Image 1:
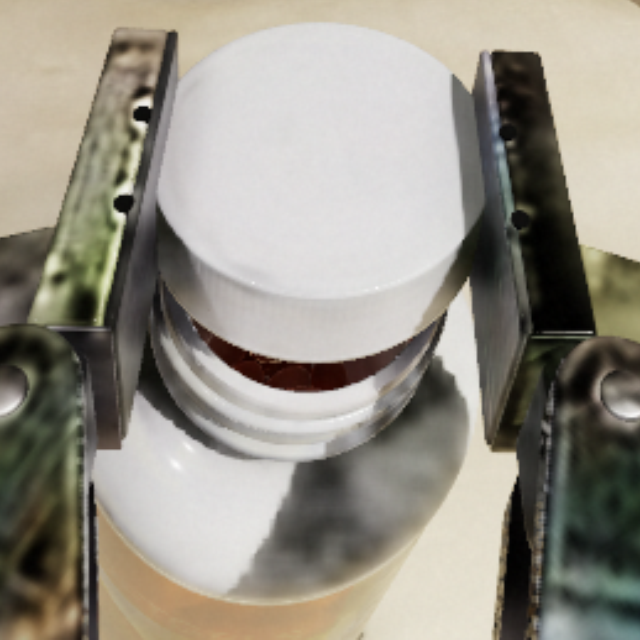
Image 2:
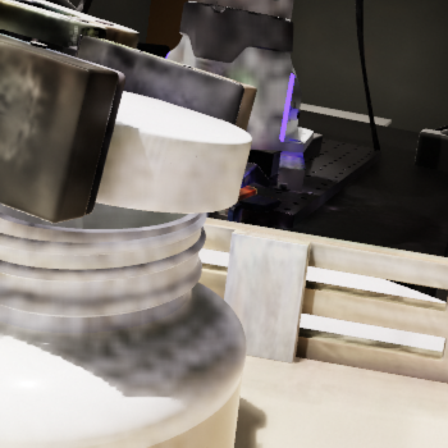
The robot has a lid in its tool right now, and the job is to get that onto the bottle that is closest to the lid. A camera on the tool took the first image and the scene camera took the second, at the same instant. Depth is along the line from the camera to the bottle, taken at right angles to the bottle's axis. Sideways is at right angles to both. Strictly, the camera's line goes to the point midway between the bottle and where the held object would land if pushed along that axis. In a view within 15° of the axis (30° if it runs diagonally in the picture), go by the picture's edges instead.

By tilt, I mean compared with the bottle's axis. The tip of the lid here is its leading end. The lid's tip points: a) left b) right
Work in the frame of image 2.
a
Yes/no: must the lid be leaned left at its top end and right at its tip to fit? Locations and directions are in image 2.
yes
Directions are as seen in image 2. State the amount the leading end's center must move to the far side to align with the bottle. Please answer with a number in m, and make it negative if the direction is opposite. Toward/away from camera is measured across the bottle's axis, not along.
0.0023
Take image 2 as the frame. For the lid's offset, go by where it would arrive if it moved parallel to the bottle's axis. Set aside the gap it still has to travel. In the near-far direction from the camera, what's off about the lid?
It's too near the camera.
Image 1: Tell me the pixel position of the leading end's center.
[318, 204]
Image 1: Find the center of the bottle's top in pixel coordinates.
[308, 255]
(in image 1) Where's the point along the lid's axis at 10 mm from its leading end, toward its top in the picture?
[324, 149]
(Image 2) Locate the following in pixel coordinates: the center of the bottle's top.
[101, 201]
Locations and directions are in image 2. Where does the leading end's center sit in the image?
[120, 174]
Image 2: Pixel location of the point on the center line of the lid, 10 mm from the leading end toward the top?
[135, 118]
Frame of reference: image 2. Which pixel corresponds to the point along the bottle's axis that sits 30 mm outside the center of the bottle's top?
[115, 28]
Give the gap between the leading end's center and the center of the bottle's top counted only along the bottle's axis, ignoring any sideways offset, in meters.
0.0056 m
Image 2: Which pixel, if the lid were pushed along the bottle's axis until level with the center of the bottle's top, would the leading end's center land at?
[117, 205]
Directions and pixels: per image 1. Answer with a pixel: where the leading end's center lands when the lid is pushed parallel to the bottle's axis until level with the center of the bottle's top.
[312, 228]
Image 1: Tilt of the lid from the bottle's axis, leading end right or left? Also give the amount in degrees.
Right, 6 degrees
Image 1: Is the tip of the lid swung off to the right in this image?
Yes.
